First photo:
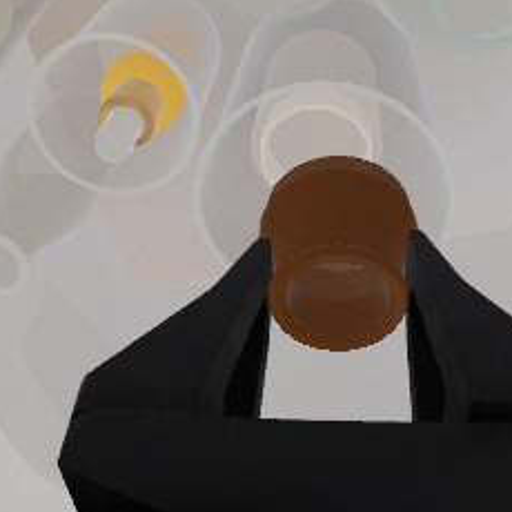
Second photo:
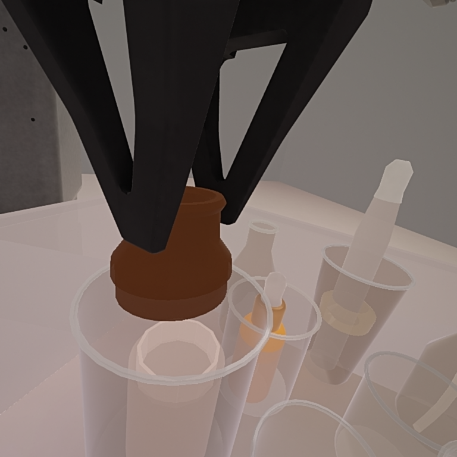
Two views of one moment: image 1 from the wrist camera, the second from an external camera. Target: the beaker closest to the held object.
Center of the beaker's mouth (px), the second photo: (180, 294)
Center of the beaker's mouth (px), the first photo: (323, 205)
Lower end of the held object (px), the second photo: (173, 286)
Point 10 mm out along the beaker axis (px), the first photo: (322, 225)
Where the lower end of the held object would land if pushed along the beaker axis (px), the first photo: (338, 205)
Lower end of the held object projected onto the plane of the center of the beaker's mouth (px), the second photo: (172, 299)

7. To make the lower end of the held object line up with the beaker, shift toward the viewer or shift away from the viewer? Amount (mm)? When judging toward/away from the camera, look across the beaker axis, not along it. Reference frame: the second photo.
Away, 3.0 mm

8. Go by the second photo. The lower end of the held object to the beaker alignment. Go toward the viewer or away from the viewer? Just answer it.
Away
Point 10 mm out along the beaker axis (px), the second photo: (182, 272)
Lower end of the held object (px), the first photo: (338, 216)
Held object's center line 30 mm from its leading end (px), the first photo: (338, 294)

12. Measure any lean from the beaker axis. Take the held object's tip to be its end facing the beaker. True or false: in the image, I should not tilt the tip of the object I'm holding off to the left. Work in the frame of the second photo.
False

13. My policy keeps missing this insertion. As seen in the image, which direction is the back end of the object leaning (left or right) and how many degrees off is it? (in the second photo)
Left, 5 degrees

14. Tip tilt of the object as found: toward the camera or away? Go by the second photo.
As found, the tip is tilted 4° toward the camera.
